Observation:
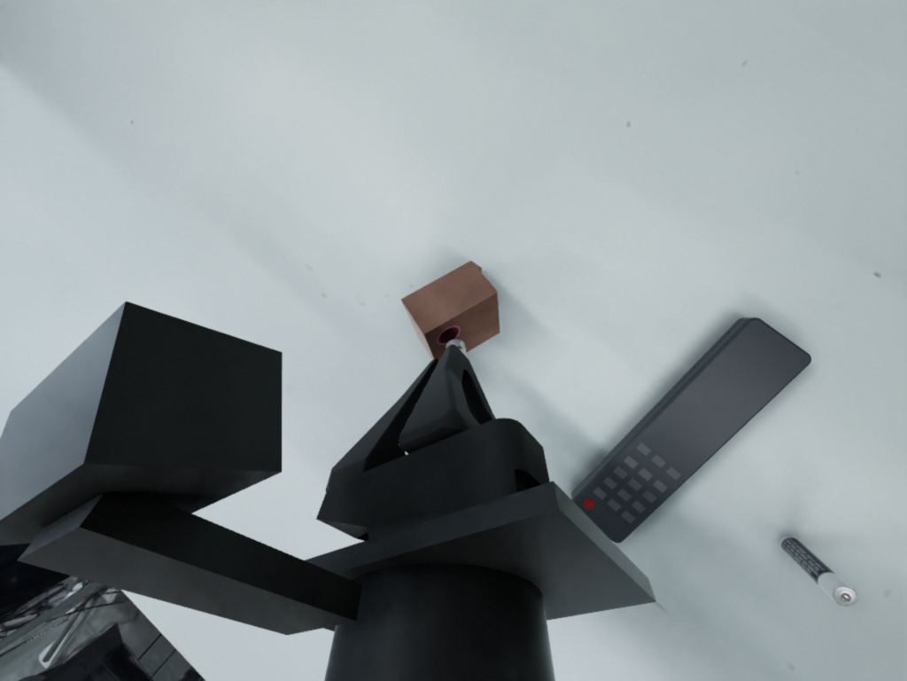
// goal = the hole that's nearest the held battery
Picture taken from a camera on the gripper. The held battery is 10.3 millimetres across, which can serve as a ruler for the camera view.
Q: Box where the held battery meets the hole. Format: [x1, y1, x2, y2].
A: [410, 290, 510, 390]
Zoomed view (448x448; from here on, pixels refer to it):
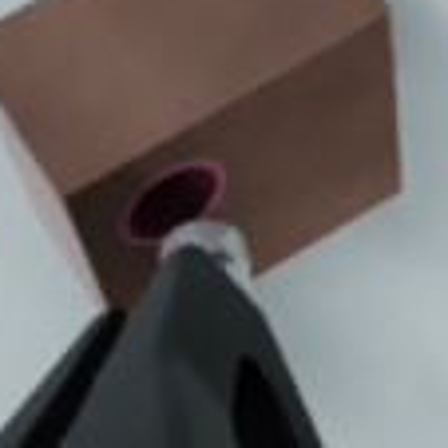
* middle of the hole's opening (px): (173, 203)
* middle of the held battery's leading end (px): (202, 243)
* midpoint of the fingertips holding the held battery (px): (179, 313)
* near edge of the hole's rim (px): (157, 181)
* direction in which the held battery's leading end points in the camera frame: [-0.07, -0.73, 0.68]
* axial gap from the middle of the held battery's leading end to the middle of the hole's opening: 6.9 mm
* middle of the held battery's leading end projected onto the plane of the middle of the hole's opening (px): (173, 202)

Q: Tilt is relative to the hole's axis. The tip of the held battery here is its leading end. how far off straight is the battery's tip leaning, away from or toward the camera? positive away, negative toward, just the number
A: +17°

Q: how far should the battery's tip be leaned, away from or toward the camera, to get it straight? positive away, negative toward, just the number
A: -17°
